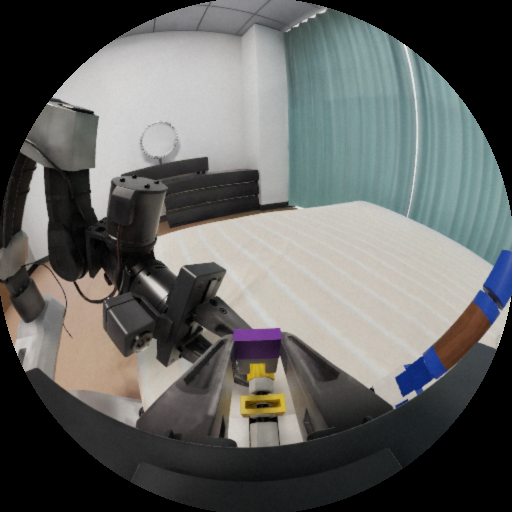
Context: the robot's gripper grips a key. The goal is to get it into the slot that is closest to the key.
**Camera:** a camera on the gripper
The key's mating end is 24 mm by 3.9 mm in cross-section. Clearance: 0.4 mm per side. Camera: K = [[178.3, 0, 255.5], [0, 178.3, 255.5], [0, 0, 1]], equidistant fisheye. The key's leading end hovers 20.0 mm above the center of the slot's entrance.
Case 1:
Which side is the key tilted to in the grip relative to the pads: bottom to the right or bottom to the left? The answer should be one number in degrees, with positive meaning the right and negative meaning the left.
0

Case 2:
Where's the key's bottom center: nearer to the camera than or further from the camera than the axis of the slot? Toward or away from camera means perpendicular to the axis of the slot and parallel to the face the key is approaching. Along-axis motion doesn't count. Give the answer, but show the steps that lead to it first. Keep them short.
Bottom at (257, 373), slot at (262, 404)
Gap along the axis ≈ 20.0 mm
Pushed straight in, it lands at (257, 382)
Its miss has a component of 22.3 px further from the camera
Scale that way ≈ 1.2 px/mm
Offset = 22.3 / 1.2 = 18.6 mm
So: Further

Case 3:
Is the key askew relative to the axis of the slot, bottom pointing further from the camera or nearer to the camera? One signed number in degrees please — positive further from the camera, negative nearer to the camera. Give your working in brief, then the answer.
If it were straight, the key would be seen about 22° from end-on
It's seen about 28° from end-on
Its upper end leans 28 - 22 = 6° further from the camera, so its bottom points nearer to the camera
So: -6

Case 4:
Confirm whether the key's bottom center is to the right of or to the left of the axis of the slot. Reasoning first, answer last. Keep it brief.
Bottom at (257, 373), slot at (262, 404)
Gap along the axis ≈ 20.0 mm
Pushed straight in, it lands at (257, 382)
Its miss has a component of 5.0 px to the left
Scale that way ≈ 1.38 px/mm
Offset = 5.0 / 1.38 = 3.6 mm
So: Left

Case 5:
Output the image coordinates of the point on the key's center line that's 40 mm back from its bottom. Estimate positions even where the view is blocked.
(257, 337)

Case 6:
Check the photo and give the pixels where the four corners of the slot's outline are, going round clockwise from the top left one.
(245, 400), (280, 399), (280, 407), (245, 408)

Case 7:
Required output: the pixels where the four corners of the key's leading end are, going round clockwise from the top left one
(240, 371), (274, 370), (274, 373), (240, 374)

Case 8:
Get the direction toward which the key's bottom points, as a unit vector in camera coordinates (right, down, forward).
[0.01, 0.91, 0.42]
